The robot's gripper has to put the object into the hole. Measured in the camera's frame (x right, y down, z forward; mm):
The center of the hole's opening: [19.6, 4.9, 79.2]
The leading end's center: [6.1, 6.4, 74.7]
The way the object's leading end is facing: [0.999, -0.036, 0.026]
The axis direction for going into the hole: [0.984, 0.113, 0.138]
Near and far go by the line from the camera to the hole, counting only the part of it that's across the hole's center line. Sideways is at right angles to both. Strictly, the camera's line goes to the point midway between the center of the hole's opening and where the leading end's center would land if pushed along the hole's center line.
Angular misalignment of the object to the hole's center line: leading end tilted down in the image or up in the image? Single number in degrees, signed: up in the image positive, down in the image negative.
8

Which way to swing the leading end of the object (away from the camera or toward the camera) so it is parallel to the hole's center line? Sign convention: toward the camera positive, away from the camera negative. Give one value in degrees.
-7

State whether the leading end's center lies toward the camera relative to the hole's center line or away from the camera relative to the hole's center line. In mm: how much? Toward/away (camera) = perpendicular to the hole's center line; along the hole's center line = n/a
Toward, 2 mm

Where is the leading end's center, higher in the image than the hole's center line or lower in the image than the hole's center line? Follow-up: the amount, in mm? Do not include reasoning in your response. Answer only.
Lower, 3 mm
